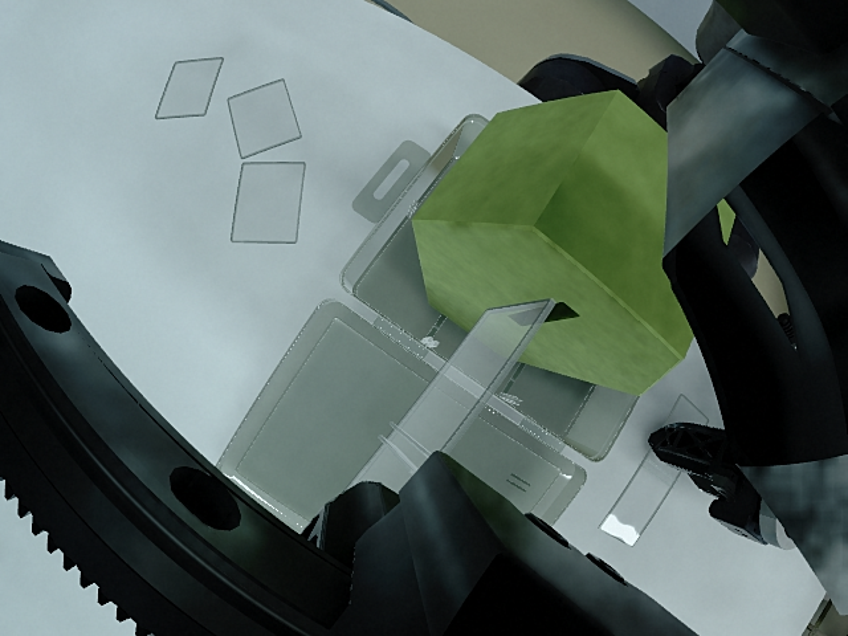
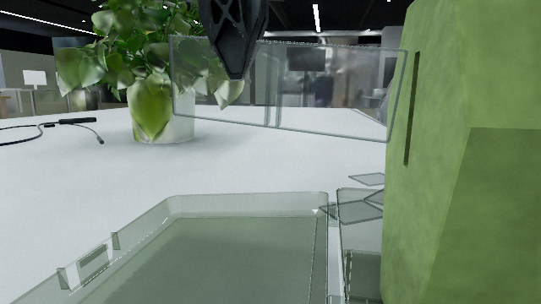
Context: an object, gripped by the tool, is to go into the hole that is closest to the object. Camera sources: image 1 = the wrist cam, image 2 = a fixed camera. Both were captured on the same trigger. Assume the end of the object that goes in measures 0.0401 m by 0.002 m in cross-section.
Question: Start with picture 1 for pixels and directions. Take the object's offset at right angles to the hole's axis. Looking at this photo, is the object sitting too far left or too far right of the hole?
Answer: It's sitting too far left.
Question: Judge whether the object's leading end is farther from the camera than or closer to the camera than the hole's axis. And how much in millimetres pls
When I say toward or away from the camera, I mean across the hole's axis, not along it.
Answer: 7 mm closer
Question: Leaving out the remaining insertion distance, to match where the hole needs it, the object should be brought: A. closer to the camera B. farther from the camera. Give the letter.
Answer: B
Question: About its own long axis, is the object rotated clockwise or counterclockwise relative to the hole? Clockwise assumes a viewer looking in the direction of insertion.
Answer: Clockwise
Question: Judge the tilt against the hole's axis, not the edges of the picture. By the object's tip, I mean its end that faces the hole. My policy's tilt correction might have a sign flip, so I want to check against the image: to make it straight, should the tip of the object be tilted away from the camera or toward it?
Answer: The tip should be tilted toward the camera.
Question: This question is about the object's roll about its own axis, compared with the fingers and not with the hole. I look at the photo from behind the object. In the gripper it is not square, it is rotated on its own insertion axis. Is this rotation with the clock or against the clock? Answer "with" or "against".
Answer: with
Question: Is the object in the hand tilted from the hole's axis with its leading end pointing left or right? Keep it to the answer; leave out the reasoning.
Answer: Right
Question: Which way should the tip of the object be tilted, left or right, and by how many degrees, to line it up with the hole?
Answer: Left, 3 degrees
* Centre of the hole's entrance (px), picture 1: (538, 315)
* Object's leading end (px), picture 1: (516, 306)
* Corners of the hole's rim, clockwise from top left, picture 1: (506, 315), (562, 301), (581, 316), (521, 326)
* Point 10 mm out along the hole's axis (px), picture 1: (523, 341)
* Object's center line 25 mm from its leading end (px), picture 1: (470, 369)
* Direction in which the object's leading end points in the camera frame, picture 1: [0.61, -0.76, 0.23]
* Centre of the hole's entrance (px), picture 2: (411, 111)
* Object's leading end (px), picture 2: (398, 98)
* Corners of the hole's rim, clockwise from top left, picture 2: (415, 52), (420, 50), (407, 168), (403, 164)
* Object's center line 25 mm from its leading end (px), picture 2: (338, 92)
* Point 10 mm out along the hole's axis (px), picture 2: (384, 110)
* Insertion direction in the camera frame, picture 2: [0.98, 0.05, -0.18]
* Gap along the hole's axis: 3 mm
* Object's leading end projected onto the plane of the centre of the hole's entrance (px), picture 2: (406, 98)
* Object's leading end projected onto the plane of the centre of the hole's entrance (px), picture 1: (522, 297)
